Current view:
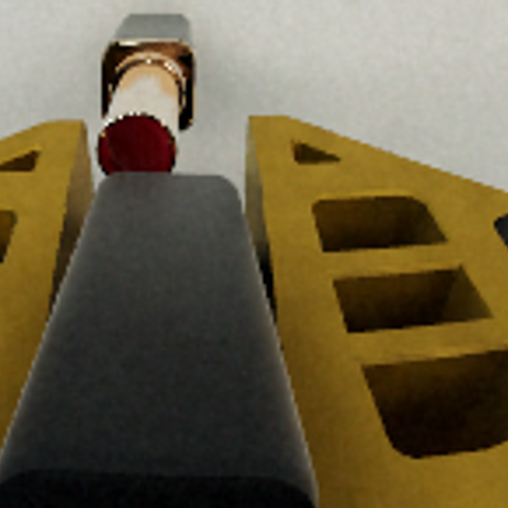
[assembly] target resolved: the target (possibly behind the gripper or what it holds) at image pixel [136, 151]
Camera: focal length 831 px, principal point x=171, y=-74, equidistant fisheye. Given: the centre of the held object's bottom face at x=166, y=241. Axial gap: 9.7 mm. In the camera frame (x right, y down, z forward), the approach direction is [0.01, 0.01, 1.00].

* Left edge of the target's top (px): x=95, y=147
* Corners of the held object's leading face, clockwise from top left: x=95, y=169, x=241, y=174, x=234, y=307, x=93, y=302
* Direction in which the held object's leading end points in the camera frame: [0.01, 0.04, 1.00]
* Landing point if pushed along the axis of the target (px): x=167, y=210

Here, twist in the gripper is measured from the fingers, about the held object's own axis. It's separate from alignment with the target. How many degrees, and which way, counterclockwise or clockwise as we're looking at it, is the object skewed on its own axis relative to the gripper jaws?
3.0 degrees clockwise

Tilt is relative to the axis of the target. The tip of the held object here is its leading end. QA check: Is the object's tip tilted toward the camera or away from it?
The tip is tilted 2.2° away from the camera.

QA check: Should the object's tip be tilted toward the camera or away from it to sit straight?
The tip should be tilted 2.2° toward the camera.

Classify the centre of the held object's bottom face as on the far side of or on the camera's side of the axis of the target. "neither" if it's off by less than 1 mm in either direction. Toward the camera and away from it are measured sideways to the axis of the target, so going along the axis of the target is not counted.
Far side

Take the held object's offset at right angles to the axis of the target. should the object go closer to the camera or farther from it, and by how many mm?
closer to the camera, 6.7 mm
